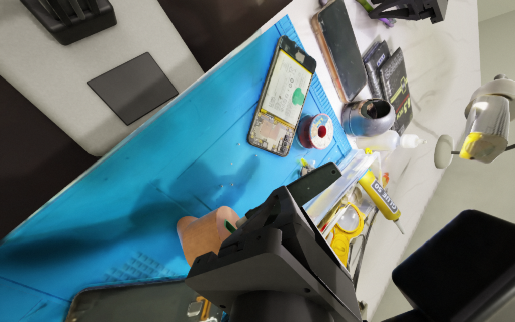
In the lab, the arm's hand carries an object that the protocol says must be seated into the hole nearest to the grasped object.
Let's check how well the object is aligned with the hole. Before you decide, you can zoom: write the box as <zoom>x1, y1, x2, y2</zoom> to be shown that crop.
<zoom>210, 160, 330, 280</zoom>
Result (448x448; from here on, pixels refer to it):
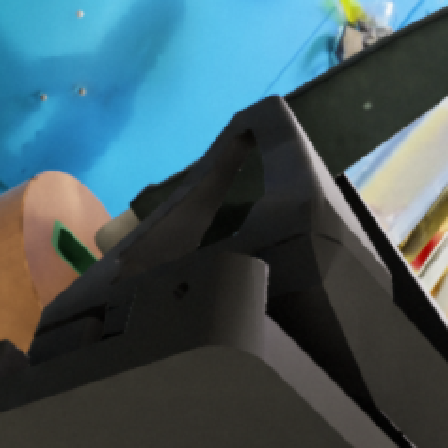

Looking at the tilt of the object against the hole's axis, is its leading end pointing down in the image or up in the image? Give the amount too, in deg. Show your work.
Leading end at (110, 265)
50 mm back along its center line: (252, 173)
If it were straight, that would be at (262, 190)
The difference has a component of 19.8 px up in the image
At about 3.79 px/mm, that's 19.8 / 3.79 = 5.2 mm
Its rear end leans asin(5.2 / 50) = 6° that way, so its leading end points down in the image
=> down, 6°

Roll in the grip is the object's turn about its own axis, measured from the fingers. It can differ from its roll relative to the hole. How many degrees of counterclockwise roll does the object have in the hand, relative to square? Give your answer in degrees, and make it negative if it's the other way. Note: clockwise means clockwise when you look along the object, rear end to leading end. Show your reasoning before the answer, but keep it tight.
Across its leading end, its midline runs from (90, 239) to (129, 290)
Square in the fingers, that would run from (89, 244) to (130, 284)
So it's rolled about 16° clockwise
=> -16

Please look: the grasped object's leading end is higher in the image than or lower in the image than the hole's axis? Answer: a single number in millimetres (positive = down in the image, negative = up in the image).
+2.7

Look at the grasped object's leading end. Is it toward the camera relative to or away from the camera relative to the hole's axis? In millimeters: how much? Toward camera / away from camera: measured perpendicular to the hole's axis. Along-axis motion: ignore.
away, 5.6 mm

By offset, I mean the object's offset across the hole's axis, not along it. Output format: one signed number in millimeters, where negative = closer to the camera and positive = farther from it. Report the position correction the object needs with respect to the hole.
-5.6

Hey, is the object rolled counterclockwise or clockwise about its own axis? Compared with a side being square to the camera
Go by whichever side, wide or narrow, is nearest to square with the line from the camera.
counterclockwise

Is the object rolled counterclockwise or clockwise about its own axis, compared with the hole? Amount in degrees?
clockwise, 22°

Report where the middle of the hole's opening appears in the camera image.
(87, 265)

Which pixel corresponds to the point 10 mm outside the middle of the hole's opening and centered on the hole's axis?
(117, 250)

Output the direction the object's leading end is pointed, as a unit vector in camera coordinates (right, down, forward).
[-0.80, 0.57, 0.19]

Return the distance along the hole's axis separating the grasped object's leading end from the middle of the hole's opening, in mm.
3.7 mm

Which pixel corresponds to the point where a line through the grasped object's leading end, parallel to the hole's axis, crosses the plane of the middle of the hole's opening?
(99, 270)
